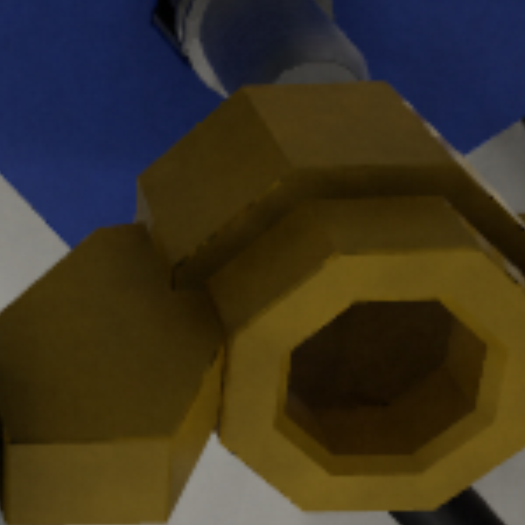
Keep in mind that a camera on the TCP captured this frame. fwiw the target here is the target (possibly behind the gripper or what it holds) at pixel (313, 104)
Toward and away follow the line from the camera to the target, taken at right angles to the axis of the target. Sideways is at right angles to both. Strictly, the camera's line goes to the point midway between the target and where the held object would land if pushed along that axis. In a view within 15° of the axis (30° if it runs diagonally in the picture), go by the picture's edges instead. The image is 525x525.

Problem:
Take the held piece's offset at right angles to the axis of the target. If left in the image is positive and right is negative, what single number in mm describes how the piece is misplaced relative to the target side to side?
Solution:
+9 mm
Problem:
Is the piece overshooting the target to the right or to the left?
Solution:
left
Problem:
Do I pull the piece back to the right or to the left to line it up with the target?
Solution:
right
